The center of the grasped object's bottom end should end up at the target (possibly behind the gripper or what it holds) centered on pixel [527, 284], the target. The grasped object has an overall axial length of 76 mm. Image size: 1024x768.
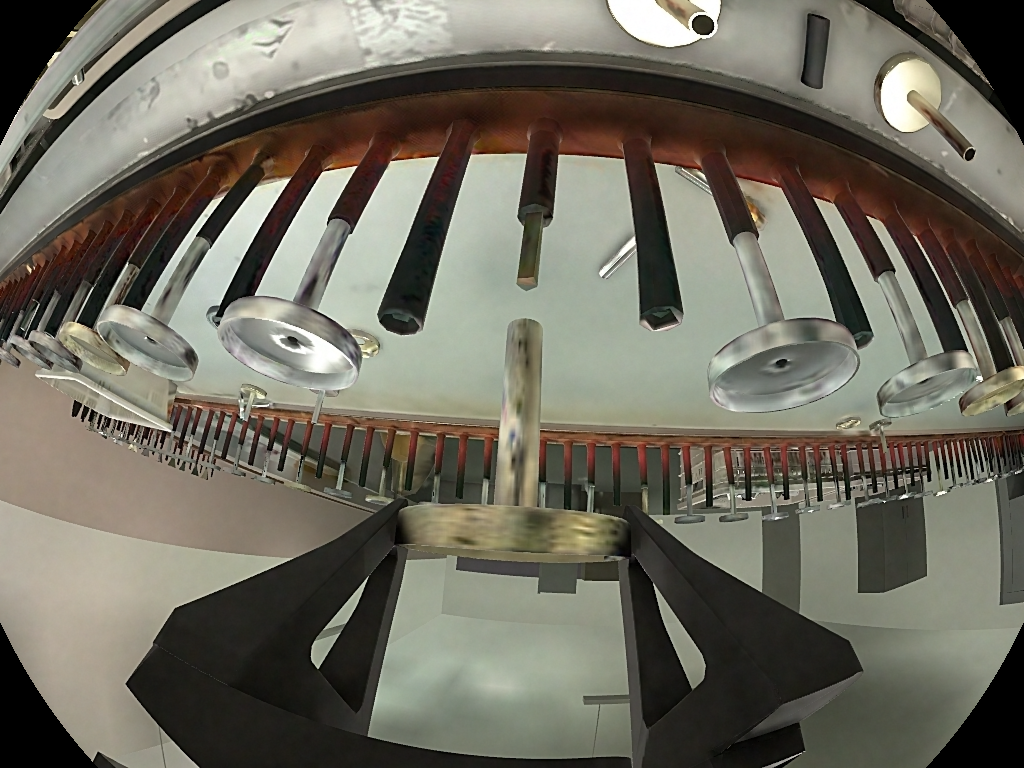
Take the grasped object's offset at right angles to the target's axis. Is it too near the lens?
Yes
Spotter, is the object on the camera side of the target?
Yes
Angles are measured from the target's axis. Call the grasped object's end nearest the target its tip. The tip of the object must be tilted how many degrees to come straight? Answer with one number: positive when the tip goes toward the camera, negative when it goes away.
+4°
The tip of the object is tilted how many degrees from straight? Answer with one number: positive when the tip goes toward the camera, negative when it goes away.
-4°
